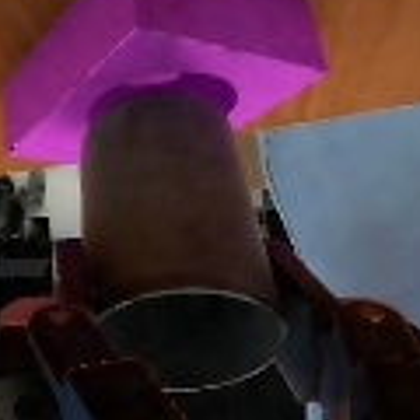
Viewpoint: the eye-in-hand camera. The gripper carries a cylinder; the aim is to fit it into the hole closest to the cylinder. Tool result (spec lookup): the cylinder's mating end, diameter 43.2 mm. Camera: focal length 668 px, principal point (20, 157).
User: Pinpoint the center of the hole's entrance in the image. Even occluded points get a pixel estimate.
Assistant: (161, 110)
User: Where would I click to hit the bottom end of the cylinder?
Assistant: (156, 148)
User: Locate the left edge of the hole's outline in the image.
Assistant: (87, 121)
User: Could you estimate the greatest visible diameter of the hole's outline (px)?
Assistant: 152 px
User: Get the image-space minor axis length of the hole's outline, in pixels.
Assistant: 66 px
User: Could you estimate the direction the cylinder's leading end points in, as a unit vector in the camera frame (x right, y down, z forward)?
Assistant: [0.05, -0.71, 0.70]
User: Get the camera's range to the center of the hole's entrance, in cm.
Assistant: 20.4 cm
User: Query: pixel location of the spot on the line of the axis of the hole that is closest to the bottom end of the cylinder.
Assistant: (167, 153)
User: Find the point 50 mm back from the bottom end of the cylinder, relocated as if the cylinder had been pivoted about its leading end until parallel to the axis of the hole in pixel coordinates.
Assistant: (183, 327)
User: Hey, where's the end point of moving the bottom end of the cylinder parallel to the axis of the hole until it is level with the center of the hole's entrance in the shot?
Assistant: (149, 104)
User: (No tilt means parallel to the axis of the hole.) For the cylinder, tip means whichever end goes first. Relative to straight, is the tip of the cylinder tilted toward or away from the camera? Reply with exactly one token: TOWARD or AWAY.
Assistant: AWAY
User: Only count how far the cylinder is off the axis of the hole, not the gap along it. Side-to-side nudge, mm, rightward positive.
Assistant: 3.0 mm
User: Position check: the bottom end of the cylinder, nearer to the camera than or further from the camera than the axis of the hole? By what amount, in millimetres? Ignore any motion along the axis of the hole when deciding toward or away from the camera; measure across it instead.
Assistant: Hard to tell from this view: probably between 7.0 mm nearer and 4.0 mm further. I'd look again from closer, or from another side.
